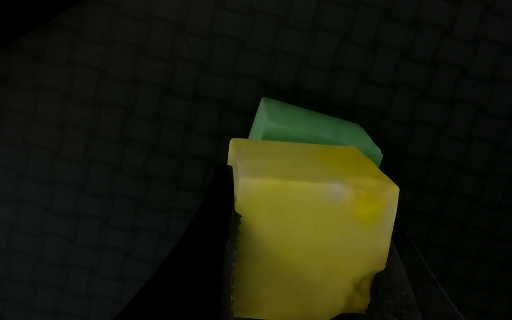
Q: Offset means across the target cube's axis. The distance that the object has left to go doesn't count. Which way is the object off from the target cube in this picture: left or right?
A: left

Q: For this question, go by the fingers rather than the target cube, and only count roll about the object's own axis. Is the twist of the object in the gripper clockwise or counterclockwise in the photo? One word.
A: counterclockwise

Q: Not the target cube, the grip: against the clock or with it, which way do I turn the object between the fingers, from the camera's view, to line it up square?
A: with

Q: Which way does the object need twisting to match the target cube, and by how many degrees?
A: Clockwise, 12°

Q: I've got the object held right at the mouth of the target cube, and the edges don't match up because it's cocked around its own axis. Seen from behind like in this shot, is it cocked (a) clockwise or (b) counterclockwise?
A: b

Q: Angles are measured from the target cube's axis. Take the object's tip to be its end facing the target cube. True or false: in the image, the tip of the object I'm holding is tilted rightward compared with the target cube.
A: False

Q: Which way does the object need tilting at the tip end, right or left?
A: Right

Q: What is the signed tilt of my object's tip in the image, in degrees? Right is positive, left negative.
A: -5°
